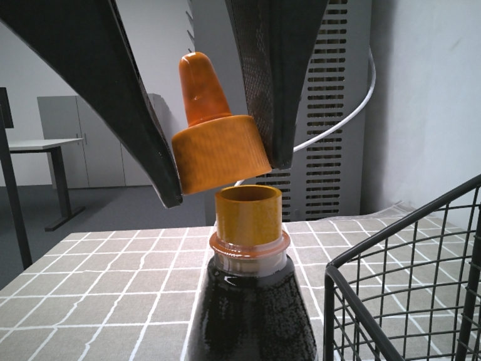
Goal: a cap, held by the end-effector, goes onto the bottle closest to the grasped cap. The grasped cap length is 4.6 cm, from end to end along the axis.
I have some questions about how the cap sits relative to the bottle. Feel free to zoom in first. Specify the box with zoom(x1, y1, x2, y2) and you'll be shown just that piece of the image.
zoom(90, 0, 350, 260)
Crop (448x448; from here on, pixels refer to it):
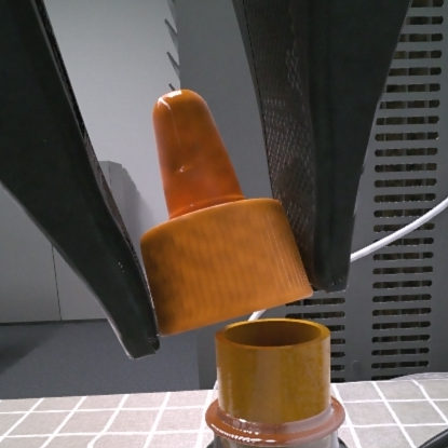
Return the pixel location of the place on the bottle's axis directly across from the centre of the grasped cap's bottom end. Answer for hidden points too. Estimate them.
[271, 306]
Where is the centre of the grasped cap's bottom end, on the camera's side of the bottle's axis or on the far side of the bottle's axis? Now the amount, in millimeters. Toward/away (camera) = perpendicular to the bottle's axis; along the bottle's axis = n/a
Camera's side, 8.0 mm
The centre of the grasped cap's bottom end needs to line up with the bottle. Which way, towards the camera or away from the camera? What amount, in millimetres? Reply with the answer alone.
Away, 8.0 mm
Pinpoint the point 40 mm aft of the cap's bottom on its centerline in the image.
[184, 124]
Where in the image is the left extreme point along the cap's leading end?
[161, 337]
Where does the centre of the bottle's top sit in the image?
[272, 332]
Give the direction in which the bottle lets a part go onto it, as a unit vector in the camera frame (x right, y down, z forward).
[0.03, 0.97, 0.22]
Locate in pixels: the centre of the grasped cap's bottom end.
[237, 316]
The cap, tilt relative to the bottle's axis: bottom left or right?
Right
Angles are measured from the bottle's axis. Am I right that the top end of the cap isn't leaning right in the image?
Yes
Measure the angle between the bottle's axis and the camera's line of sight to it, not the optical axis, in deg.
75 deg
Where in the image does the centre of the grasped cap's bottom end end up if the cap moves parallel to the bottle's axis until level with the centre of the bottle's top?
[238, 343]
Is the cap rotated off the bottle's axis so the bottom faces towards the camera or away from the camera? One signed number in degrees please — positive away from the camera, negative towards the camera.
-12
